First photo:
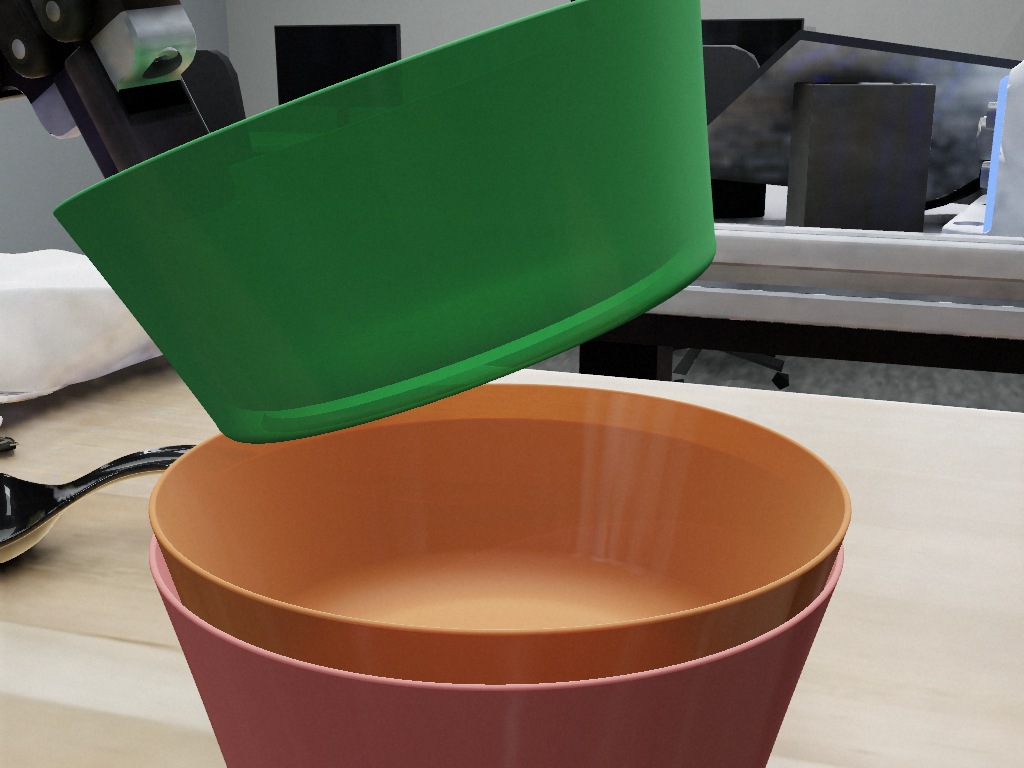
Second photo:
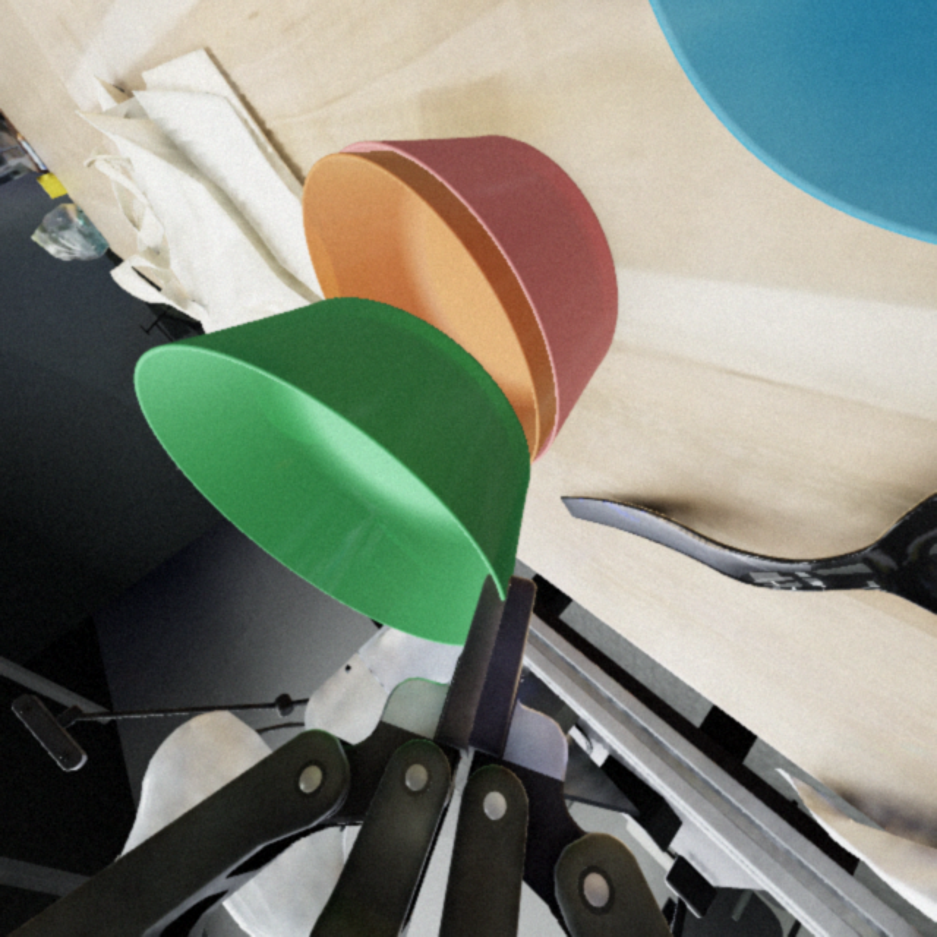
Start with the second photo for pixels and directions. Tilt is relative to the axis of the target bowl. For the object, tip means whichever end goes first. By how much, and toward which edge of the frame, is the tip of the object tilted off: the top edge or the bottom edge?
8.8° toward the top edge
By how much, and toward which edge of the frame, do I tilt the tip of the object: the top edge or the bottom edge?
8.8° toward the bottom edge
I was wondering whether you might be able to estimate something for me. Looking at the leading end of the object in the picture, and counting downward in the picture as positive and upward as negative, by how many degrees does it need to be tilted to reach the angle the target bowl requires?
+8.8°
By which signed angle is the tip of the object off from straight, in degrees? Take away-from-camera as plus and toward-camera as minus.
+18.5°
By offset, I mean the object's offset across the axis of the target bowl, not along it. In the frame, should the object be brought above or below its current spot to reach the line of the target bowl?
Above
